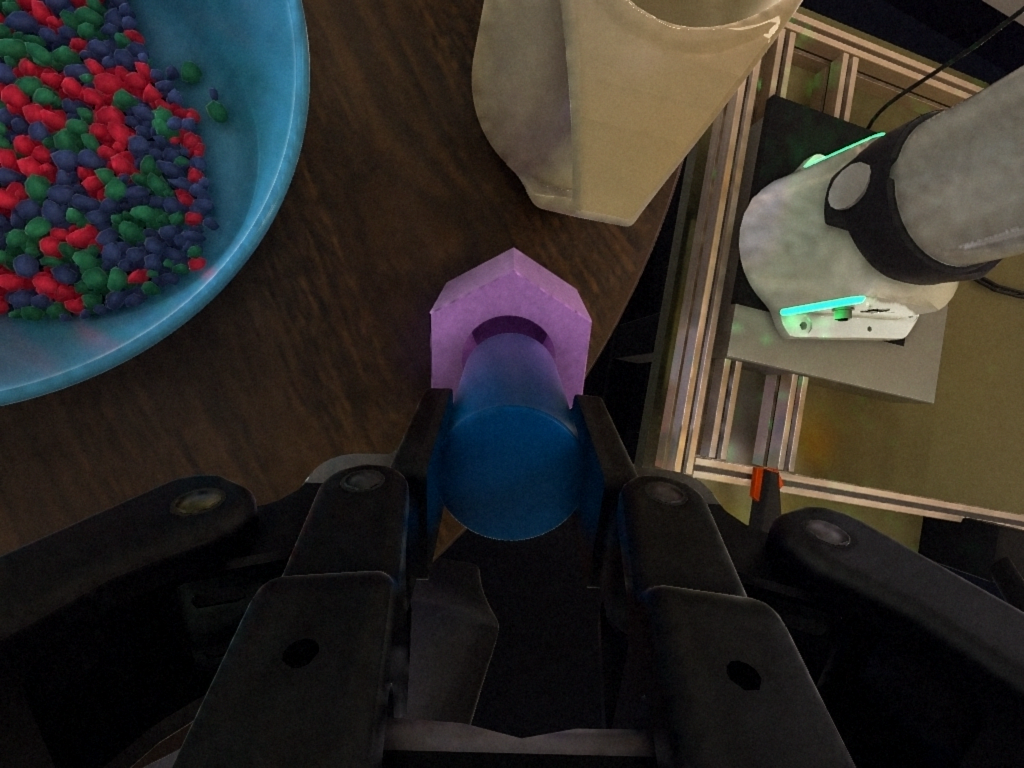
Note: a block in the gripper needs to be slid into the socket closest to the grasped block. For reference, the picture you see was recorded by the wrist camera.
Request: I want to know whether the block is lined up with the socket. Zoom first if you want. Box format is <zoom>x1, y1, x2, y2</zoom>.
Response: <zoom>330, 300, 660, 630</zoom>
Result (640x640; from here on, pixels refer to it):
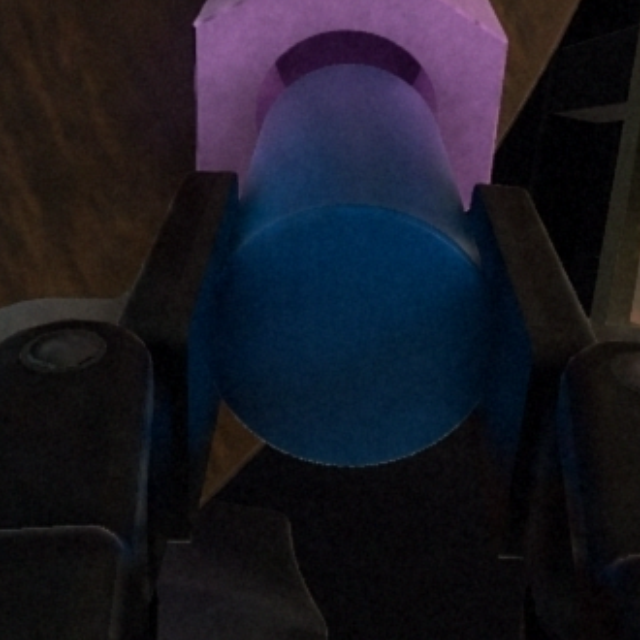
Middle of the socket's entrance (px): (346, 118)
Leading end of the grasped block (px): (349, 152)
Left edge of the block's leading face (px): (258, 150)
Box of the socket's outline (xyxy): [255, 29, 438, 199]
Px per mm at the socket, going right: 6.1
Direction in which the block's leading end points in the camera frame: [-0.01, -0.33, 0.94]
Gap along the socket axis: 4.8 mm
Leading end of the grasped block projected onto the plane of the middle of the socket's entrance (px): (350, 139)
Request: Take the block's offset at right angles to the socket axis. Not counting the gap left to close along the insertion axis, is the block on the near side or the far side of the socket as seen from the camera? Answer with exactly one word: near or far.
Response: far
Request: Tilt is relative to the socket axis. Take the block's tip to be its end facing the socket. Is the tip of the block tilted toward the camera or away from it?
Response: away
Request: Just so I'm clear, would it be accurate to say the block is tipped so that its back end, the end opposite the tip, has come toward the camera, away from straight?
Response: Yes
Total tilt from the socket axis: 6.2°
